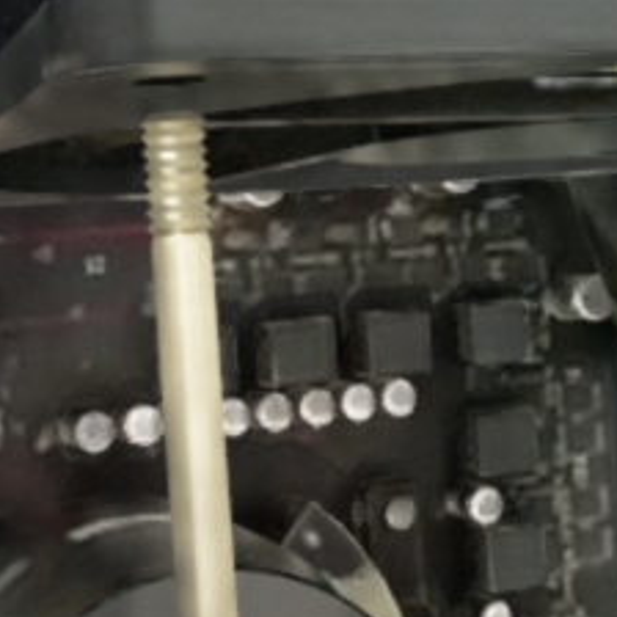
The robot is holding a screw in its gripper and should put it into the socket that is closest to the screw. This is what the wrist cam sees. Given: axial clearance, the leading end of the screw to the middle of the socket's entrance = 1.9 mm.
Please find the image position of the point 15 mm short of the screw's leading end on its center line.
[191, 391]
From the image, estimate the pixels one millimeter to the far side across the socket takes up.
2.1
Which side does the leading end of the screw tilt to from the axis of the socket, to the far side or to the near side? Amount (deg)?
3° to the near side
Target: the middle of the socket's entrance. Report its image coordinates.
[170, 80]
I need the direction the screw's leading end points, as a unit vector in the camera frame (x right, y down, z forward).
[-0.07, -1.00, -0.04]
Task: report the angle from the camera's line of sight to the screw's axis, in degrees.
88
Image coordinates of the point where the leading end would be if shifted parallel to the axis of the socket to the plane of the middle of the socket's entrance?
[169, 76]
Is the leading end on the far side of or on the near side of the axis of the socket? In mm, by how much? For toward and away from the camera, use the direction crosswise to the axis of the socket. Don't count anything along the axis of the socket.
2 mm to the near side
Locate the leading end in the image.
[171, 112]
